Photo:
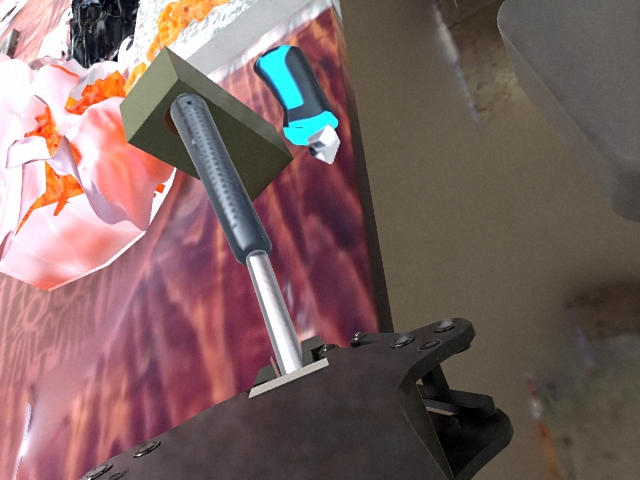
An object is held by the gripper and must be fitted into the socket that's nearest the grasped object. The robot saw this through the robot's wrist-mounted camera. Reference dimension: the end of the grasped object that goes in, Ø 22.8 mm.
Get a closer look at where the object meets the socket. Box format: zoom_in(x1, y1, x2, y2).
zoom_in(80, 20, 270, 210)
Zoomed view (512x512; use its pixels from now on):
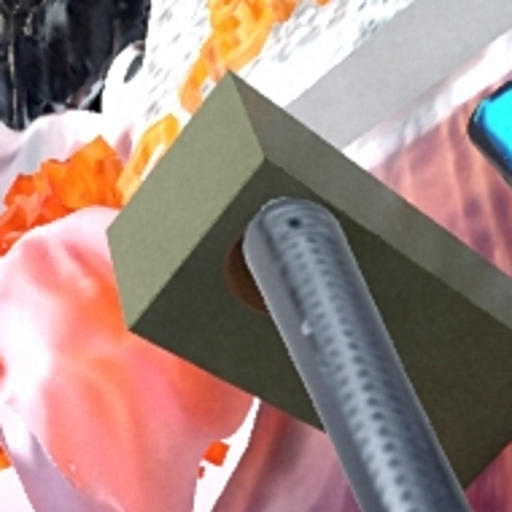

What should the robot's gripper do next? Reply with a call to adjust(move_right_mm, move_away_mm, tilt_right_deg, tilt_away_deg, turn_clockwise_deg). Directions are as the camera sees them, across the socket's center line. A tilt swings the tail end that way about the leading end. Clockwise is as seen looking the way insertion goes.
adjust(-4.7, 12.5, 0, 1, 0)
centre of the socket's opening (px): [281, 268]
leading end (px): [285, 225]
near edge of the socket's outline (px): [263, 223]
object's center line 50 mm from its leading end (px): [331, 337]
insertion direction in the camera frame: [-0.38, -0.68, 0.62]
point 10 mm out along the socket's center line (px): [289, 289]
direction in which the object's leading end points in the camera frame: [-0.38, -0.67, 0.64]
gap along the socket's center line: 3.3 mm
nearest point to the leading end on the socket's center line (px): [284, 275]
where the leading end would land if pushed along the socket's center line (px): [283, 218]
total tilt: 1°
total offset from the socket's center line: 13.3 mm
